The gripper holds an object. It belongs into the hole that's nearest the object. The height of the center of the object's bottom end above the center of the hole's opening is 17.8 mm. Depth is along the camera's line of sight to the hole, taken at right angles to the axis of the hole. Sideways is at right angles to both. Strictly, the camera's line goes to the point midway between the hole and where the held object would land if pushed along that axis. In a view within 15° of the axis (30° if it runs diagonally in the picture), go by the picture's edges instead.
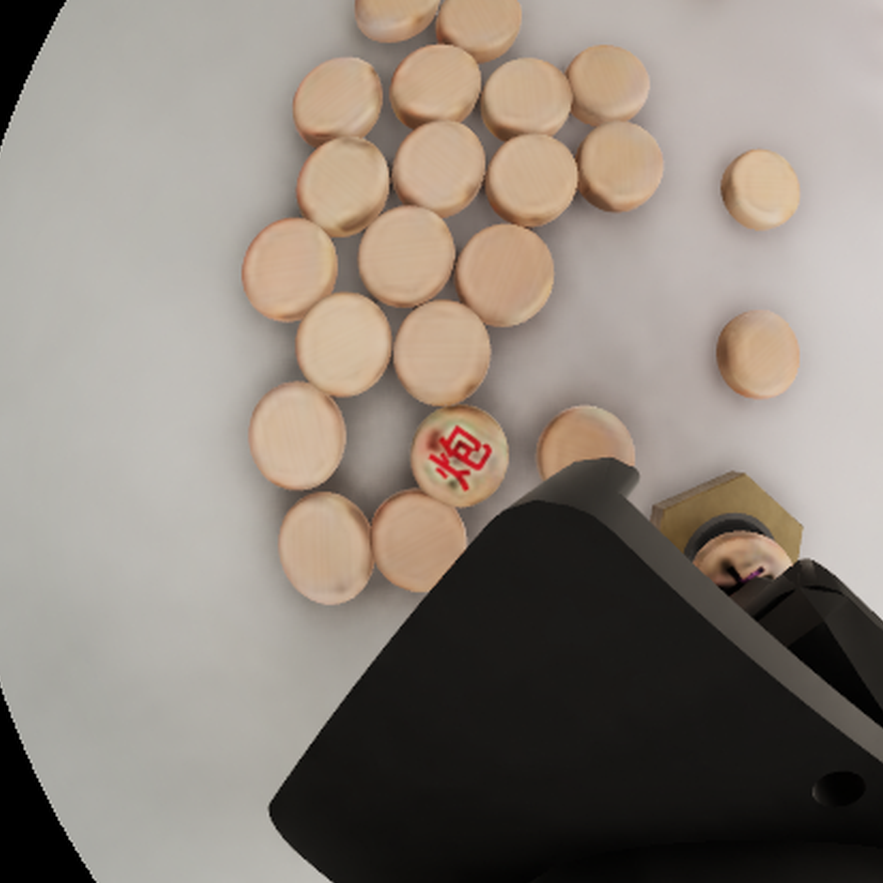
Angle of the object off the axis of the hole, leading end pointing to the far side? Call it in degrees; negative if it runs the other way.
15.7
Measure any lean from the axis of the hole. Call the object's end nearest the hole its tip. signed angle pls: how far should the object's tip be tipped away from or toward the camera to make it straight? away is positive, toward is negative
-15.7°
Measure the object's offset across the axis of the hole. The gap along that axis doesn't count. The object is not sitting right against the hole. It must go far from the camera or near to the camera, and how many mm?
Far from the camera, by 6.8 mm.
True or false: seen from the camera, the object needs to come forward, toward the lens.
False
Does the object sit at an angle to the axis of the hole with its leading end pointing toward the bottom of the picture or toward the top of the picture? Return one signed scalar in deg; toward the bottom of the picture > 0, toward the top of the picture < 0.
-7.4
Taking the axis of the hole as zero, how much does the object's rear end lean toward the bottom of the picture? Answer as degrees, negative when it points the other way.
7.4
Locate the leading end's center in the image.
x=738, y=577
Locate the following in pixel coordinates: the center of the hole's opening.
x=731, y=564
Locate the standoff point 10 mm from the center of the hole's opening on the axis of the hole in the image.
x=747, y=571
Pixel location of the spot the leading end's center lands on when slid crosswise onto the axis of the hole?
x=761, y=578
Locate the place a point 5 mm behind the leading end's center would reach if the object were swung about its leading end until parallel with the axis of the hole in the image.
x=747, y=582
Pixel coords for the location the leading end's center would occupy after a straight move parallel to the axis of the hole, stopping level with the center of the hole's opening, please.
x=710, y=564
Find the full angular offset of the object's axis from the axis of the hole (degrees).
17.3 degrees
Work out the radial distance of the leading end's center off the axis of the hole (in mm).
7.2 mm
